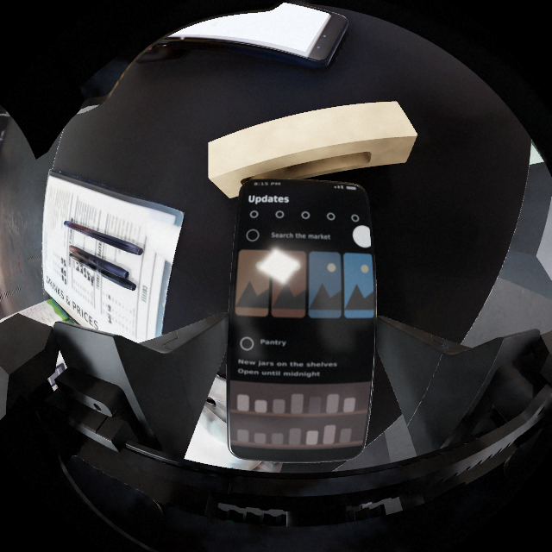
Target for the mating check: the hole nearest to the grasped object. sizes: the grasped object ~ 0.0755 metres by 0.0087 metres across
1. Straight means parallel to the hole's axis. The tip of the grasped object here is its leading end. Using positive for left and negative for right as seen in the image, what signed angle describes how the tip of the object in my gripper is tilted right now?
-9°
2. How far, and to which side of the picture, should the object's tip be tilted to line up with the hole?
9° to the left
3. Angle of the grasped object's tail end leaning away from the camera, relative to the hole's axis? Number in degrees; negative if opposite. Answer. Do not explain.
-4
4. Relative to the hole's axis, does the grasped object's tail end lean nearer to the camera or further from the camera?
Nearer
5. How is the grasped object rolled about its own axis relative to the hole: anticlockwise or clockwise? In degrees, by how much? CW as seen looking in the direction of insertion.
13° clockwise
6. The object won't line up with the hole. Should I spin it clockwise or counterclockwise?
Spin it 13° counterclockwise.
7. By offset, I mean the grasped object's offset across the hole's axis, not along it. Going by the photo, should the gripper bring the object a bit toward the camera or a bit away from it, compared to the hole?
A bit toward the camera, 4.3 mm.
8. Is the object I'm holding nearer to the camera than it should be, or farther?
It's farther than it should be.
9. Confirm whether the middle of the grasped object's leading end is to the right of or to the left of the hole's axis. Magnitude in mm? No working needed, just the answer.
3.0 mm left
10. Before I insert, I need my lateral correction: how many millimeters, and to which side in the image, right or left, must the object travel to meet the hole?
3.0 mm, right
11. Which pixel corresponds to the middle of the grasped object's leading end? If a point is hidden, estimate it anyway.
(304, 181)
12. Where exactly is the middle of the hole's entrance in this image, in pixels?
(306, 168)
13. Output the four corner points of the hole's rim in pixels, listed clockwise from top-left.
(238, 180), (372, 150), (369, 163), (246, 190)
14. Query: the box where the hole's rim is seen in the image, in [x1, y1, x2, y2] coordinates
[238, 150, 372, 190]
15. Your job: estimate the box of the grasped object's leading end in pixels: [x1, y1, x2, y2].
[247, 177, 359, 189]
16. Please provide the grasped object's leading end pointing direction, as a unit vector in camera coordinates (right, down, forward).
[0.04, -0.98, 0.19]
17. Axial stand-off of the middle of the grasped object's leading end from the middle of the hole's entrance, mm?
6.2 mm
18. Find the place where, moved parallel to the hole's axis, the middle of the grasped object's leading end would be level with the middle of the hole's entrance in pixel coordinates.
(302, 173)
